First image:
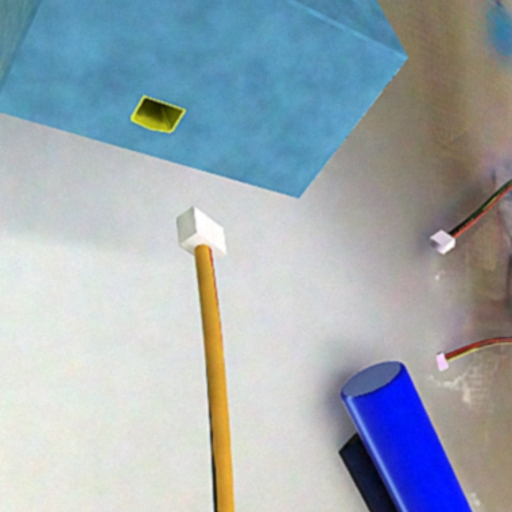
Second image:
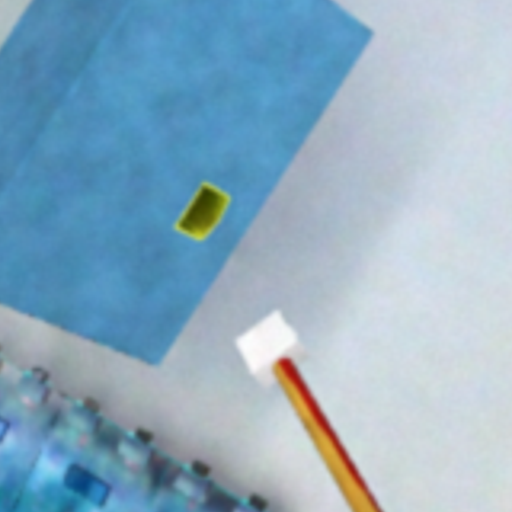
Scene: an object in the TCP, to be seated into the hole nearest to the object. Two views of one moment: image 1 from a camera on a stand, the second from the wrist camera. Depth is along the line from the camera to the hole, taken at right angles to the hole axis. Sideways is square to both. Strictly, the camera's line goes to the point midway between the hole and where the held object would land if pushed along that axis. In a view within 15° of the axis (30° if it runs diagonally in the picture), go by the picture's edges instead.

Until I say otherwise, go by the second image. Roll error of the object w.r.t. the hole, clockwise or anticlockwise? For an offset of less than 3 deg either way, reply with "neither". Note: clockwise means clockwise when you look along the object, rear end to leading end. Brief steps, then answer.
Across its leading end, its midline runs from (242, 348) to (284, 317)
Matched to the hole, that would run from (247, 352) to (279, 313)
So it's rolled about 19° clockwise
Answer: Clockwise

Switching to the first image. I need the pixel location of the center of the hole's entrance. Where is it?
(157, 116)

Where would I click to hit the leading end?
(198, 223)

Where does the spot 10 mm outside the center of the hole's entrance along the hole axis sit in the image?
(173, 162)

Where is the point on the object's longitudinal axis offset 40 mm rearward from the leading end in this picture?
(253, 462)

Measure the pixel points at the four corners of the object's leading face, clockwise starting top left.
(174, 219), (193, 204), (222, 226), (204, 241)

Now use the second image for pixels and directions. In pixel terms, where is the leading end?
(263, 333)

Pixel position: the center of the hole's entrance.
(204, 212)

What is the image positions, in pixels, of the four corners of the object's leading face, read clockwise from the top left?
(234, 339), (276, 307), (291, 326), (250, 358)

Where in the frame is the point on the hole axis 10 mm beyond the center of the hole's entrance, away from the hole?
(238, 245)

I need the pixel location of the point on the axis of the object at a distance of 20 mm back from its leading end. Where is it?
(341, 470)

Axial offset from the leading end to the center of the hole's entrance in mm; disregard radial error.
28.1 mm

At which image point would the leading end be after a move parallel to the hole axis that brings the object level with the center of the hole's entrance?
(160, 223)

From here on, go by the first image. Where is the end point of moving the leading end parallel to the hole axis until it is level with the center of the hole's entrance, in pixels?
(147, 83)
